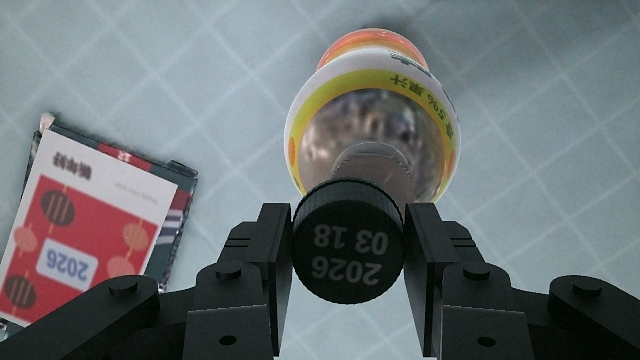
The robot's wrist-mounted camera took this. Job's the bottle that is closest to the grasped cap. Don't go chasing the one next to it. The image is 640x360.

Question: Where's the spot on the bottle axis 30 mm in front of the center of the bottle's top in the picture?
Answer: (371,239)

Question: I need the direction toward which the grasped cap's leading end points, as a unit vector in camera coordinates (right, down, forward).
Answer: [0.03, -0.31, 0.95]

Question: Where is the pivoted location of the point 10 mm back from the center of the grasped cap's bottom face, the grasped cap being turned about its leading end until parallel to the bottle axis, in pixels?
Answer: (346,244)

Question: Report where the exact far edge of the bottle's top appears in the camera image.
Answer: (369,237)

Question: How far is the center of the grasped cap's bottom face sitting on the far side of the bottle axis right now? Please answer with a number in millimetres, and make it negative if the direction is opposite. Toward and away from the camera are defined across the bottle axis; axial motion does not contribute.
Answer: 5

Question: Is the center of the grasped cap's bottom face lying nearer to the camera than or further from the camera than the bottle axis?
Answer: Further

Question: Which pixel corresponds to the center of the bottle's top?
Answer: (370,197)

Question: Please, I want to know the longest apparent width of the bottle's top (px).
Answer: 87

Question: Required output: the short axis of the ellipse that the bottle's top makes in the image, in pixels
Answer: 81

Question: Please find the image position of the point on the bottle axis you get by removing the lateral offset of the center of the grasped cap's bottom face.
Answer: (371,213)

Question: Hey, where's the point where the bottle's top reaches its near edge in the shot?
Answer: (372,155)

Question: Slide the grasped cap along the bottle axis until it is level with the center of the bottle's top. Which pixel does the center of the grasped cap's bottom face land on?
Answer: (348,212)

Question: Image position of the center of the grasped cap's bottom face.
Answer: (347,229)

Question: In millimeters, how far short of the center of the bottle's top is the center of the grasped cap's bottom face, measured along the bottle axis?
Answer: 12 mm

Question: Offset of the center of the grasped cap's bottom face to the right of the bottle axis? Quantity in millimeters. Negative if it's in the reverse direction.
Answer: -6

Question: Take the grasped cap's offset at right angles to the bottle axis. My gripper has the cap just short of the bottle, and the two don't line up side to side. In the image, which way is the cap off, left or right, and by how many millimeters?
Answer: Left, 6 mm

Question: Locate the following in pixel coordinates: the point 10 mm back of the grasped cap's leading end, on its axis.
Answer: (348,244)
